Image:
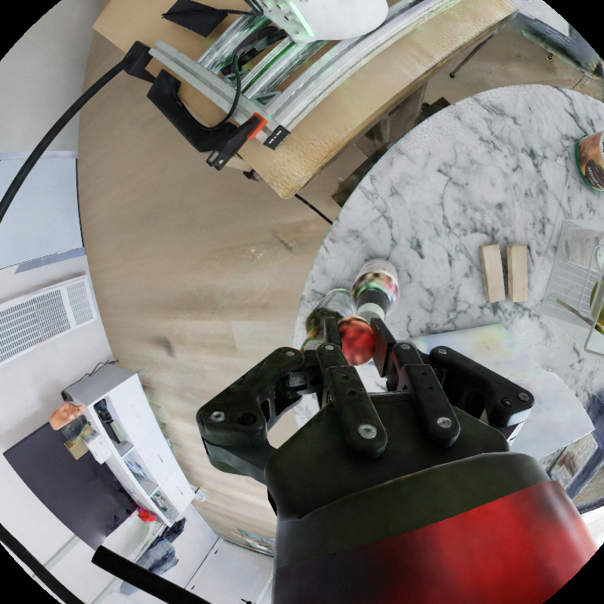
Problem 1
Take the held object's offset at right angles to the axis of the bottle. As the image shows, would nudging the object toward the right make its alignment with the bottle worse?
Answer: No
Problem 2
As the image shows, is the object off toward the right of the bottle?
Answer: No
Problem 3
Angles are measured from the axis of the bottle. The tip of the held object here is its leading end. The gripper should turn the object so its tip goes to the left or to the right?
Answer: So the tip goes to the right.
